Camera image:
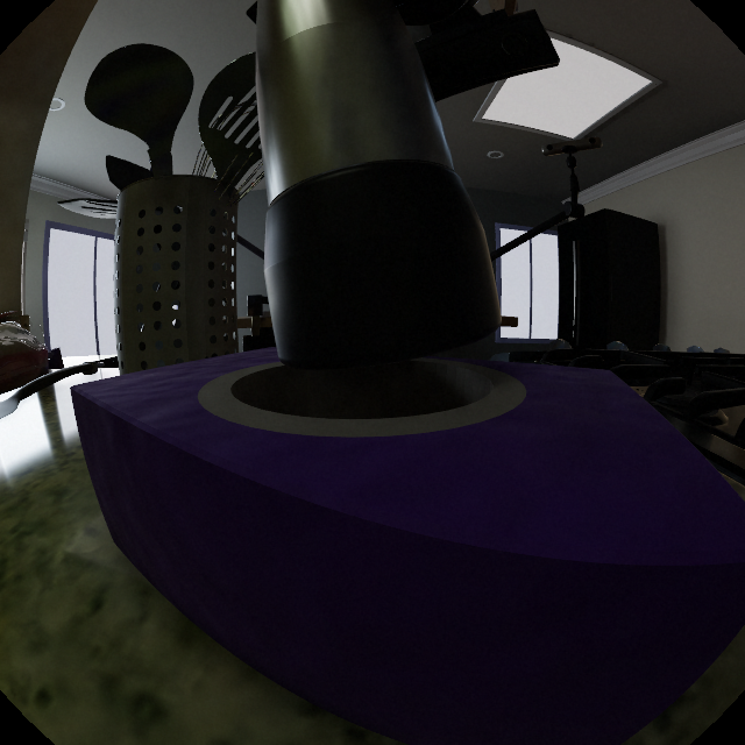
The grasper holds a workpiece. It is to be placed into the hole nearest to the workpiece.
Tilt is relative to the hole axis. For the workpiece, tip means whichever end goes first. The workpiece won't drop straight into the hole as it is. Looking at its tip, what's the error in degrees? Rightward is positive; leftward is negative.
+10°

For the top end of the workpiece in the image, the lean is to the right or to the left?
left

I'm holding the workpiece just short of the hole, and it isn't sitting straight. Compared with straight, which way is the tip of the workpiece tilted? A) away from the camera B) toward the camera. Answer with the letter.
A

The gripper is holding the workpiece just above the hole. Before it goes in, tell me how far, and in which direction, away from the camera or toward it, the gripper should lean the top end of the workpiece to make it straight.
4 degrees, away from the camera

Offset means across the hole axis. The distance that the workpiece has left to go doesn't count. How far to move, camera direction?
6.9 mm toward the camera.

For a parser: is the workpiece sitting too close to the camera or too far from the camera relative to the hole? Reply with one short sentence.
It is too far from the camera.

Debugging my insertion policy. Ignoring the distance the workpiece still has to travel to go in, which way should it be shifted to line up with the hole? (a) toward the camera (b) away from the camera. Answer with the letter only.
a

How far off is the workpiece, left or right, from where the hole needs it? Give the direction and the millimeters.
6.4 mm right

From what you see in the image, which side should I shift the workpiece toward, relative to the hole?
The left
